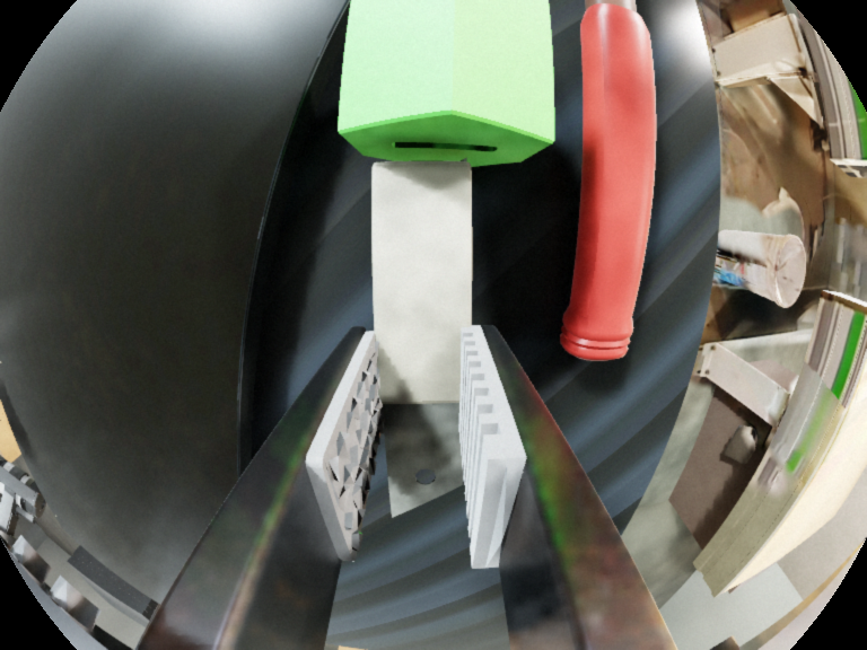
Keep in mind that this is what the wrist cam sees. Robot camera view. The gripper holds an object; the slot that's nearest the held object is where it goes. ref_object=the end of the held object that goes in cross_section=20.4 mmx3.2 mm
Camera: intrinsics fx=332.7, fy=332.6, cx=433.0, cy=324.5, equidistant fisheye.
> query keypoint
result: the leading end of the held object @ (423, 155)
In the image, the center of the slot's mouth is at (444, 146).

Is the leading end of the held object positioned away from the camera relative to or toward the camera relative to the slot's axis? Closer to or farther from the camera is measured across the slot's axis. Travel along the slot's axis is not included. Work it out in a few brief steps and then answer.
Leading end at (423, 155), slot at (444, 146)
Gap along the axis ≈ 3.7 mm
Pushed straight in, it lands at (424, 138)
Its miss has a component of 6.7 px toward the camera
Scale that way ≈ 1.05 px/mm
Offset = 6.7 / 1.05 = 6.4 mm
So: Toward
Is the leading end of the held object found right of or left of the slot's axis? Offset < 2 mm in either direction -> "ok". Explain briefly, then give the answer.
Leading end at (423, 155), slot at (444, 146)
Gap along the axis ≈ 3.7 mm
Pushed straight in, it lands at (424, 138)
Its miss has a component of 20.8 px left
Scale that way ≈ 4.8 px/mm
Offset = 20.8 / 4.8 = 4.3 mm
So: Left
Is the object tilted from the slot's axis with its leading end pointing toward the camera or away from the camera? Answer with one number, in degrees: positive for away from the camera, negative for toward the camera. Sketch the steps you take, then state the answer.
Leading end at (423, 155)
50 mm back along its center line: (419, 397)
If it were straight, that would be at (417, 385)
The difference has a component of 13.4 px toward the camera
At about 2.2 px/mm, that's 13.4 / 2.2 = 6.1 mm
Its back end leans asin(6.1 / 50) = 7° that way, so its leading end points away from the camera
So: 7
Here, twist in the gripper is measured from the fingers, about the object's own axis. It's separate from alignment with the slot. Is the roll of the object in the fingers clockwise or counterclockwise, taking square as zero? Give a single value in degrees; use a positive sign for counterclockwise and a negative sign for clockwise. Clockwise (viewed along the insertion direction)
-2
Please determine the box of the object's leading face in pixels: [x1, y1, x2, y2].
[376, 154, 469, 159]
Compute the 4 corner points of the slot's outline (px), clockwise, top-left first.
(390, 142), (499, 147), (494, 152), (393, 147)
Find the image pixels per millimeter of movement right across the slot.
4.6
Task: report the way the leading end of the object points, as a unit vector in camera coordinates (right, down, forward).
[0.02, -0.98, -0.19]
